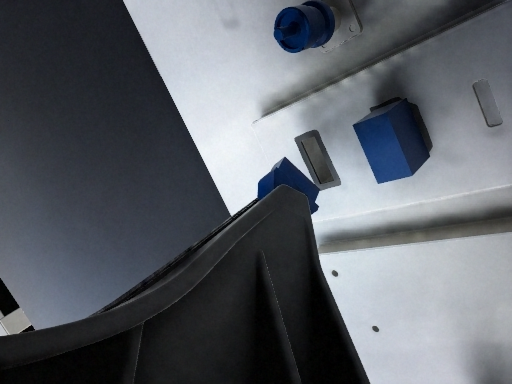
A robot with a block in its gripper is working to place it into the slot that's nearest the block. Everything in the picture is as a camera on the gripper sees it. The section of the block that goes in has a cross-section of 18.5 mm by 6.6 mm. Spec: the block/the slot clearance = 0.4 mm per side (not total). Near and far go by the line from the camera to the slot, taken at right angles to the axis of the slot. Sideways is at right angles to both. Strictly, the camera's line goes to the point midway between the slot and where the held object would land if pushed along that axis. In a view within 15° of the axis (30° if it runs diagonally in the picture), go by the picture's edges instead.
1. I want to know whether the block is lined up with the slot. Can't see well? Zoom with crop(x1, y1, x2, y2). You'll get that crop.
crop(250, 120, 360, 230)
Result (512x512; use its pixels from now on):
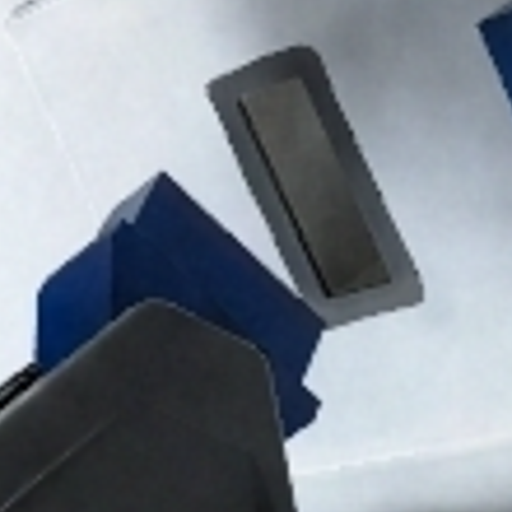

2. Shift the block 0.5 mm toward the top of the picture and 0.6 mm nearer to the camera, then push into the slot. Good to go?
No. Tilt the block's back end 18° toward the top of the picture and 5° further from the camera, pivoting on its leading end. Turn it 14° clockwise, as seen from its back end. Then make that move, and push it straight in.

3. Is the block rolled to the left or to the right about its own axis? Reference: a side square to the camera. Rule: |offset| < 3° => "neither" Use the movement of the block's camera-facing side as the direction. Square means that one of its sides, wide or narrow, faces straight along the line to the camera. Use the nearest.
Right

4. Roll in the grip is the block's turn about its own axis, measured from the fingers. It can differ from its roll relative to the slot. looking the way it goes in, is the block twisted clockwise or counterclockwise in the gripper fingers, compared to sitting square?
counterclockwise
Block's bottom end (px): (218, 266)
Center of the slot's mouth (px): (313, 190)
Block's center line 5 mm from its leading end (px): (200, 304)
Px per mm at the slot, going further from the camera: 9.3
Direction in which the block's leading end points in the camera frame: [0.35, -0.61, 0.70]
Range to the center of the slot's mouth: 17.1 cm
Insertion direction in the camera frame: [0.61, -0.42, 0.67]
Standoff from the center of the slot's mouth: 14.8 mm
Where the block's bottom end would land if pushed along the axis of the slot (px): (312, 198)
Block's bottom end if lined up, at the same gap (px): (219, 258)
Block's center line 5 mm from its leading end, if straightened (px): (184, 291)
